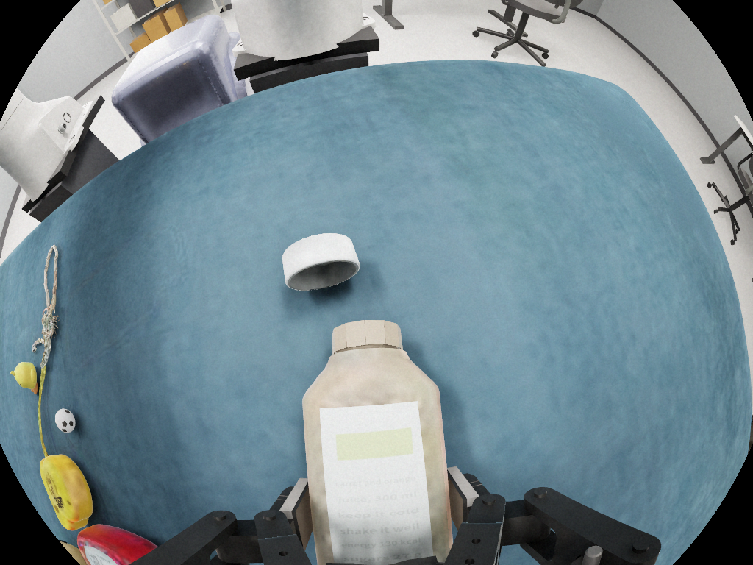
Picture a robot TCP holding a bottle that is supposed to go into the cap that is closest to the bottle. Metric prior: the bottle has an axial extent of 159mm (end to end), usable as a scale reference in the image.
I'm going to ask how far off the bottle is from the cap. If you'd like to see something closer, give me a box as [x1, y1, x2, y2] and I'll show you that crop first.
[110, 95, 580, 565]
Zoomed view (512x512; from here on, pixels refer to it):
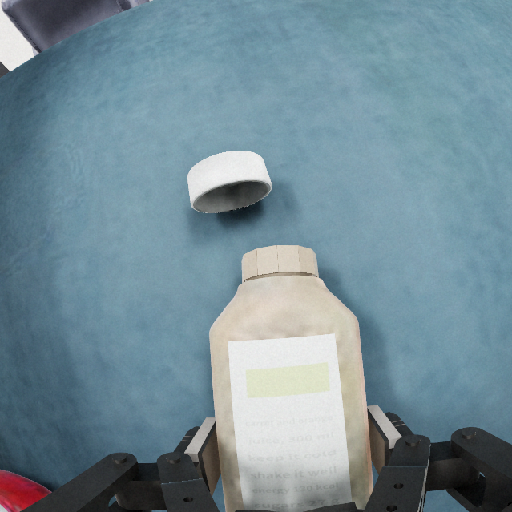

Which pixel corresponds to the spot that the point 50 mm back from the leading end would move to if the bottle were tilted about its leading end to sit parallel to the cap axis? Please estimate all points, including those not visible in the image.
(308, 357)

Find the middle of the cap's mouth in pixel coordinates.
(232, 198)

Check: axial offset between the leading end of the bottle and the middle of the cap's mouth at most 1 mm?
no

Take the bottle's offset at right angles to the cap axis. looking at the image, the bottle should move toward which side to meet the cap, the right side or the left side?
the left side

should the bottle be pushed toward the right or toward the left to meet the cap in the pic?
toward the left

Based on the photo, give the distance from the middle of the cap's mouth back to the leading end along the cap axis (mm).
34.6 mm

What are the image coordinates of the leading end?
(278, 258)

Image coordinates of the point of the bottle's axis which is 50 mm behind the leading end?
(287, 364)

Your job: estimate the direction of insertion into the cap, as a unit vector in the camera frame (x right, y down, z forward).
[-0.28, -0.92, 0.27]

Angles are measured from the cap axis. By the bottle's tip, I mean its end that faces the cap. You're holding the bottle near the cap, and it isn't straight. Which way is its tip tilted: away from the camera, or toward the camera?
away

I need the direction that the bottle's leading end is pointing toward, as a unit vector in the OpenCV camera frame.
[-0.08, -0.88, 0.47]

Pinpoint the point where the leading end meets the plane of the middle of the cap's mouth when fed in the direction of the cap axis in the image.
(260, 192)

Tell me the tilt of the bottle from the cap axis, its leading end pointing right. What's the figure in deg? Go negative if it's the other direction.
12

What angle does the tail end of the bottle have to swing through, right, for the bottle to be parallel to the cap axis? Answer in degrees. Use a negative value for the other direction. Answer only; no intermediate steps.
12
